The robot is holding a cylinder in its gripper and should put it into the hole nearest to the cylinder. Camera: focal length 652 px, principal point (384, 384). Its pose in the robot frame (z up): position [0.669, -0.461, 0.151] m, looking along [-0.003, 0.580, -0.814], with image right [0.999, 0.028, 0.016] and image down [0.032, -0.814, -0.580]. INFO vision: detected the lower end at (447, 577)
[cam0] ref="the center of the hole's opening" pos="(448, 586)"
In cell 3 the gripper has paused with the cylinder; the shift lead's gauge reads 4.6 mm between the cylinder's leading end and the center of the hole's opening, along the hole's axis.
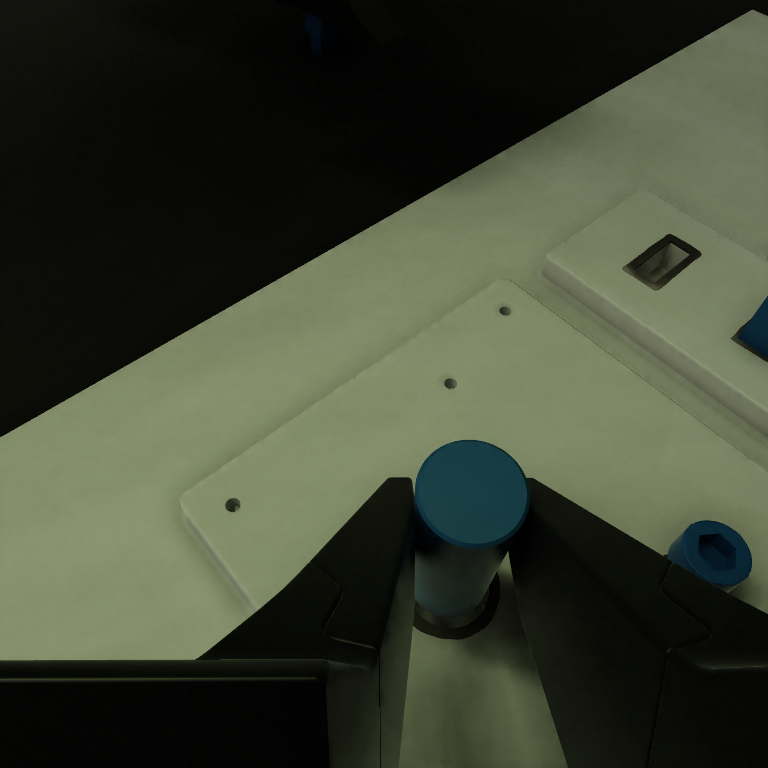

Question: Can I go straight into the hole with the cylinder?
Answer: No. Swing the cylinder's top 5.6° further from the camera, pivoting on its lower end. Move the cylinder 0.6 mm to the right. Then slide it straight in.
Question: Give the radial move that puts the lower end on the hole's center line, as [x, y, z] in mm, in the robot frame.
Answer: [0.6, -0.3, 0.0]
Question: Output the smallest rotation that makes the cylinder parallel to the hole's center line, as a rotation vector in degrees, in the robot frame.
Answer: [-5, 1, 0]
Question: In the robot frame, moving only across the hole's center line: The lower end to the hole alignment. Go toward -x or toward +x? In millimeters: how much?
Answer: +x, 0.6 mm
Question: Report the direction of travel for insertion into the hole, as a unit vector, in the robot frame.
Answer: [0.00, 0.00, -1.00]
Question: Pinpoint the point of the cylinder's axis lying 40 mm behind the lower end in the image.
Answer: (466, 512)
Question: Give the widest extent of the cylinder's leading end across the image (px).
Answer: 81 px
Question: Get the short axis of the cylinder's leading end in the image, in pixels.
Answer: 77 px
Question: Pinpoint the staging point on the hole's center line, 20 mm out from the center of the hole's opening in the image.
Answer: (458, 550)
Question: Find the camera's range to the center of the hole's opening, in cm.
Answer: 14.4 cm
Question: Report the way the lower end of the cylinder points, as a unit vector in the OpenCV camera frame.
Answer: [0.01, 0.50, 0.86]
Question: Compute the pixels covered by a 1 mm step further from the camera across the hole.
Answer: 4.7
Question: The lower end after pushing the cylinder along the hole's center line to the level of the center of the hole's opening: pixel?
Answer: (445, 584)
